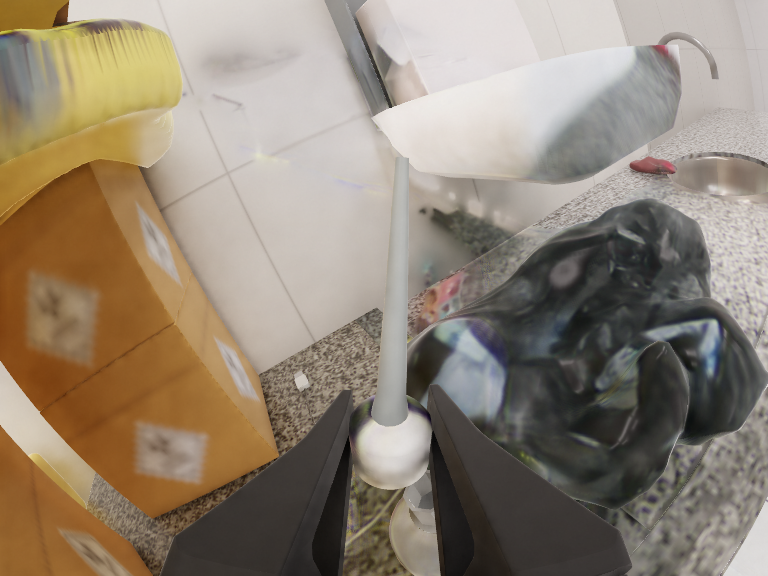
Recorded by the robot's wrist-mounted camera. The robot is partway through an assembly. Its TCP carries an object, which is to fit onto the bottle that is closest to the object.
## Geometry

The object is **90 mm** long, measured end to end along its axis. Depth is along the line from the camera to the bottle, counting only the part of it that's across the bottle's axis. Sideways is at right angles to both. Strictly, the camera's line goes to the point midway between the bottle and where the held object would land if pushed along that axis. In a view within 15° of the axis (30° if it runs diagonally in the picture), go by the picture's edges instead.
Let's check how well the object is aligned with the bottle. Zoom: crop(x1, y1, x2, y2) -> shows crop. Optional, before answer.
crop(250, 286, 540, 576)
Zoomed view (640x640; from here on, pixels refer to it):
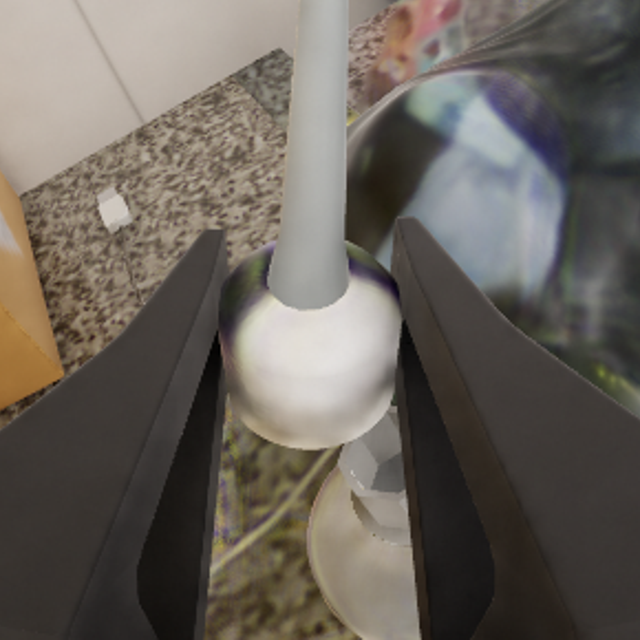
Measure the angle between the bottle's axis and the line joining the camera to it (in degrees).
31.6°
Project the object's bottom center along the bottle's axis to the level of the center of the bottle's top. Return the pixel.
(363, 458)
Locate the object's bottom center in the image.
(310, 379)
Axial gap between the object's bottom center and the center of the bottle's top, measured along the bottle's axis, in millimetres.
27.5 mm
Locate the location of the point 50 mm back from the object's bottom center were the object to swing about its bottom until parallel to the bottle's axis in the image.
(161, 133)
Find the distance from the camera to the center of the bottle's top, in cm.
14.4 cm
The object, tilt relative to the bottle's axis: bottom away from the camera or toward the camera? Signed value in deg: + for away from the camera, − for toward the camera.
+7.9
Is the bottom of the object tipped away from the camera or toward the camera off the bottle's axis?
Away
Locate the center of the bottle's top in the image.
(392, 451)
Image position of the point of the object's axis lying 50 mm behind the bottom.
(305, 113)
